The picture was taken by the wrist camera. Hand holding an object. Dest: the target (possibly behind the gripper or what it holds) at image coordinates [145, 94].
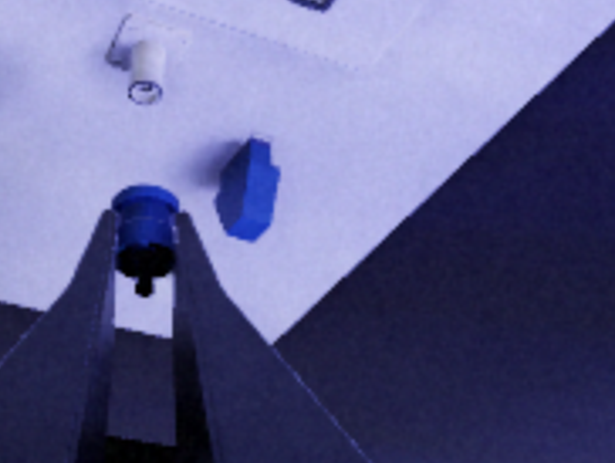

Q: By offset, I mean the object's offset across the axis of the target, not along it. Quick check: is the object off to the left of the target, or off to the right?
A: It's off to the right.
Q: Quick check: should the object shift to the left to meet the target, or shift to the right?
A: It should shift to the left.
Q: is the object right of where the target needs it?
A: yes
